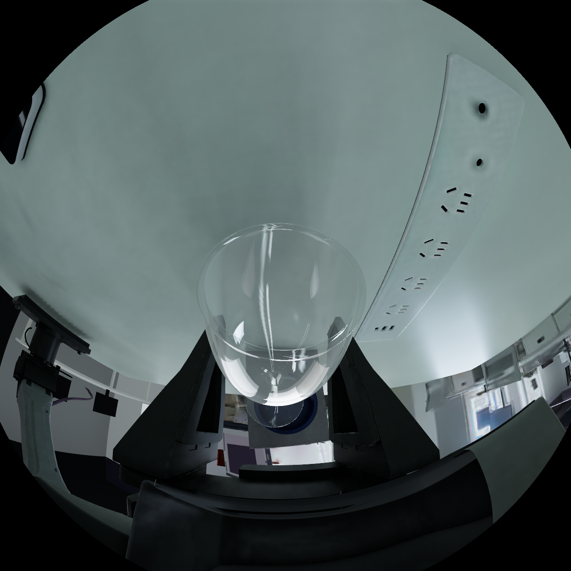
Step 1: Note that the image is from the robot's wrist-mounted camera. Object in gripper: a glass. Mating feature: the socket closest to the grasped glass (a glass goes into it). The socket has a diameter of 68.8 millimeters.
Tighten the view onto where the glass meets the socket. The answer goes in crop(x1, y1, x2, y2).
crop(220, 240, 470, 490)
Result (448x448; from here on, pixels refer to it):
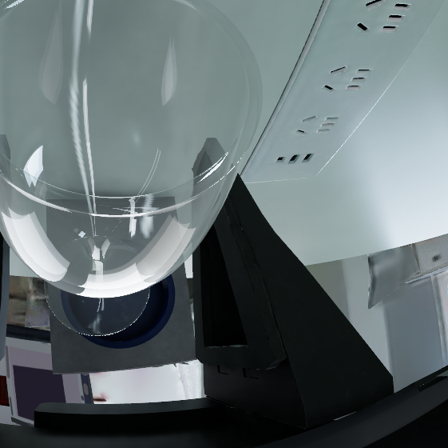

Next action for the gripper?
Tilt the glass's tail end 6° right, pivoting on its leading end. Shift the glass 16.3 mm right and 3.4 mm down in the image. Then guide it straight in.
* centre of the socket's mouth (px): [119, 292]
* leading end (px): [97, 285]
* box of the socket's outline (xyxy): [68, 245, 168, 341]

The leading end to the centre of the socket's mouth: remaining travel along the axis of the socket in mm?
Hard to tell when looking along the axis: about 0 to 22 mm. A look from the side would settle it.
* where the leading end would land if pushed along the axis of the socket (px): [95, 287]
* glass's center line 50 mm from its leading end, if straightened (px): [107, 273]
